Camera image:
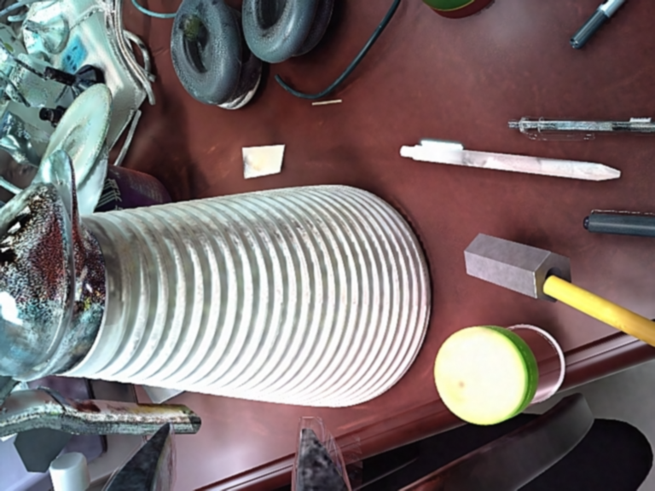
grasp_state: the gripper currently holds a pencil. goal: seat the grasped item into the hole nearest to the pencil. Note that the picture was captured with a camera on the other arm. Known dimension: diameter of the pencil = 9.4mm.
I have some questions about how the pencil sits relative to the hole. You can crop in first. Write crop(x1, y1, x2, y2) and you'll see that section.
crop(500, 220, 620, 340)
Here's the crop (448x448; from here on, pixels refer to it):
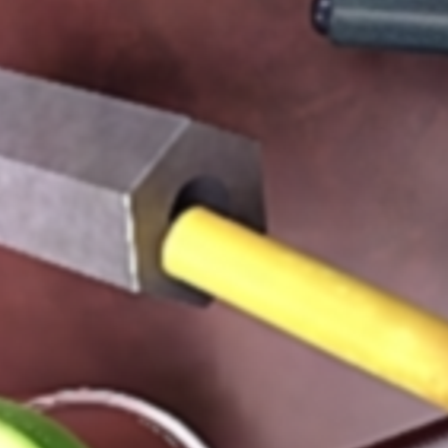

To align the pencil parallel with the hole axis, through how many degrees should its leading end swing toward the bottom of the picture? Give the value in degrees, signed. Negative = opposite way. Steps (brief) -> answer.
Leading end at (186, 240)
30 mm back along its center line: (396, 340)
If it were straight, that would be at (381, 303)
The difference has a component of 31.5 px toward the bottom of the picture
At about 8.45 px/mm, that's 31.5 / 8.45 = 3.7 mm
Its tail end leans asin(3.7 / 30) = 7° that way, so its leading end points toward the top of the picture
Answer: 7

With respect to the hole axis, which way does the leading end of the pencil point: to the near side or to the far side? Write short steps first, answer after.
If it were straight, the pencil would be seen about 49° from end-on
It's seen about 61° from end-on
Its tail end leans 61 - 49 = 12° to the far side, so its leading end points to the near side
Answer: Near side

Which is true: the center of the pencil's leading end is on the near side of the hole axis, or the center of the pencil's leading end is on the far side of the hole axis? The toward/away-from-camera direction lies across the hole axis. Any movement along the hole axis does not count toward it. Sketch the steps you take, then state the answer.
Leading end at (186, 240), hole at (199, 215)
Gap along the axis ≈ 2.9 mm
Pushed straight in, it lands at (169, 235)
Its miss has a component of 22.6 px to the near side
Scale that way ≈ 5.37 px/mm
Offset = 22.6 / 5.37 = 4.2 mm
Answer: Near side
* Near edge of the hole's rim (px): (171, 206)
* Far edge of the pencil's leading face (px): (204, 245)
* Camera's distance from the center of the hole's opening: 32.1 cm
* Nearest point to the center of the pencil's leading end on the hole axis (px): (216, 220)
